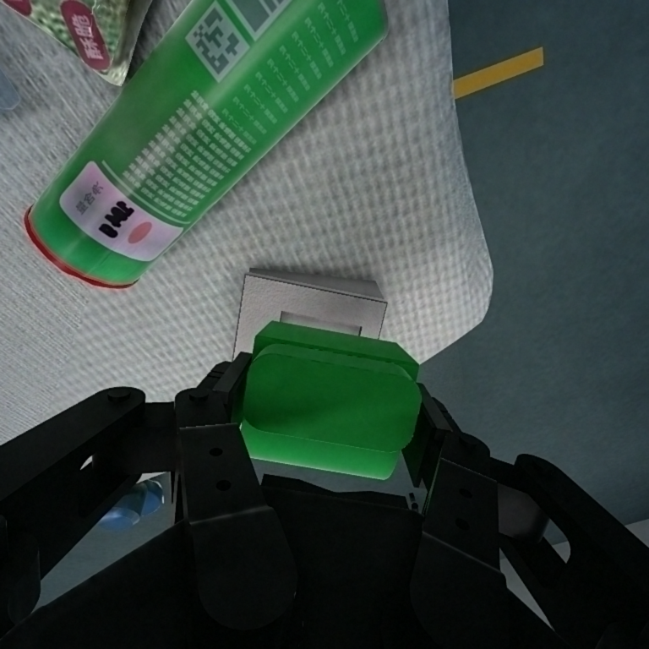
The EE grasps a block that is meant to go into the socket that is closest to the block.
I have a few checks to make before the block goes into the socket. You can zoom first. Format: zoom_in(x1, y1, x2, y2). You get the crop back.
zoom_in(150, 230, 510, 590)
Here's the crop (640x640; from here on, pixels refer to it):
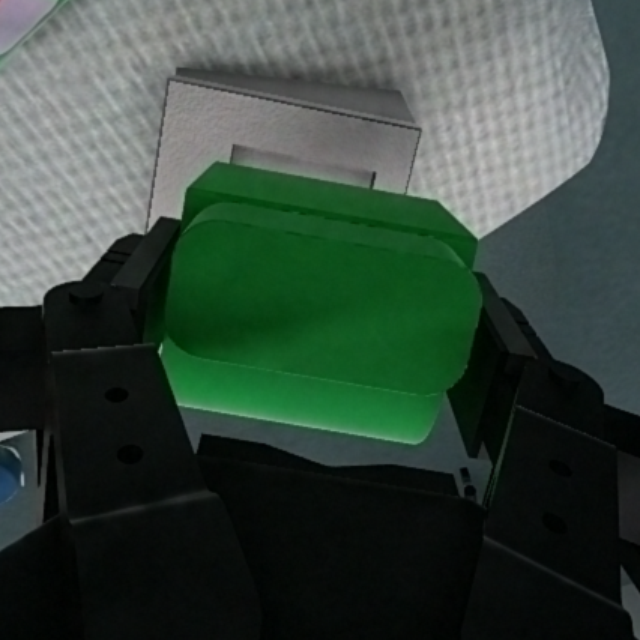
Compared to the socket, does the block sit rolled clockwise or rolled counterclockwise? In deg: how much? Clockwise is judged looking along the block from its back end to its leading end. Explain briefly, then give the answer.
Across its leading end, its midline runs from (197, 265) to (416, 302)
Matched to the socket, that would run from (198, 263) to (415, 304)
So it's rolled about 1° counterclockwise
So: Counterclockwise, 1 degree
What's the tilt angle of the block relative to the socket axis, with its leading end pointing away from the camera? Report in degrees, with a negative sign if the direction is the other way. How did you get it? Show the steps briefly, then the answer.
If it were straight, the block would be seen about 24° from end-on
It's seen about 20° from end-on
Its back end leans 24 - 20 = 4° closer to the camera, so its leading end points farther from the camera
So: 4
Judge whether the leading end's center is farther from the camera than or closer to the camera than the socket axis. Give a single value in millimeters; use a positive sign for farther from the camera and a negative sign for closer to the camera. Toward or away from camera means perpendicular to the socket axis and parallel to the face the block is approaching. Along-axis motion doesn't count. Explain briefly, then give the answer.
Leading end at (307, 284), socket at (291, 224)
Gap along the axis ≈ 96.4 mm
Pushed straight in, it lands at (309, 191)
Its miss has a component of 33.5 px closer to the camera
Scale that way ≈ 2.22 px/mm
Offset = 33.5 / 2.22 = 15.1 mm
So: -15.1
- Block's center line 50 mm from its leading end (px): (308, 374)
